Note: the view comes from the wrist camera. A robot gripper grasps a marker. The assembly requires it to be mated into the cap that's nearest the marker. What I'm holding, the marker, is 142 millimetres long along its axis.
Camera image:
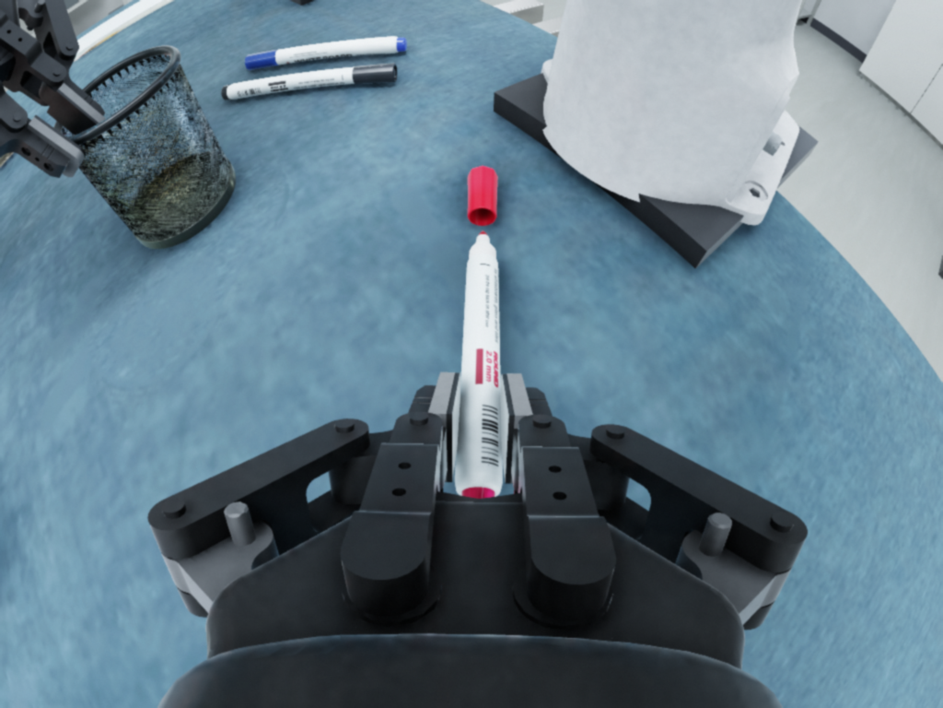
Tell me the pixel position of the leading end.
[483, 232]
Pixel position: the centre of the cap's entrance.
[482, 216]
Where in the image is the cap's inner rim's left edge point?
[469, 216]
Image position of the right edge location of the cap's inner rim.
[494, 217]
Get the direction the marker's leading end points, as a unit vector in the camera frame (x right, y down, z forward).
[0.03, -0.78, 0.63]
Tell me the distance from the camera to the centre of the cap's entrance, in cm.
24.4 cm
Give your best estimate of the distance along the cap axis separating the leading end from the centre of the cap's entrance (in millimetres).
13.0 mm
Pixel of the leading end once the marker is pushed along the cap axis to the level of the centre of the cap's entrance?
[483, 213]
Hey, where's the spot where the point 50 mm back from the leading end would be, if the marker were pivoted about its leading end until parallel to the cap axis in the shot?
[481, 318]
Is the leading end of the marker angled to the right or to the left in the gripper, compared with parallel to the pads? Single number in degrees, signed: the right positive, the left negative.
0
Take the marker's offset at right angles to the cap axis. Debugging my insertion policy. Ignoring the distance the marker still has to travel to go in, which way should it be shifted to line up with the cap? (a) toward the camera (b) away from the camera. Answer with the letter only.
b
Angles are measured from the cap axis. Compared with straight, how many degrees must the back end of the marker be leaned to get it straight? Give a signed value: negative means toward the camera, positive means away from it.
+14°
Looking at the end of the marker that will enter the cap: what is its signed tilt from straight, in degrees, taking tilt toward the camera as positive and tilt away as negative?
-14°
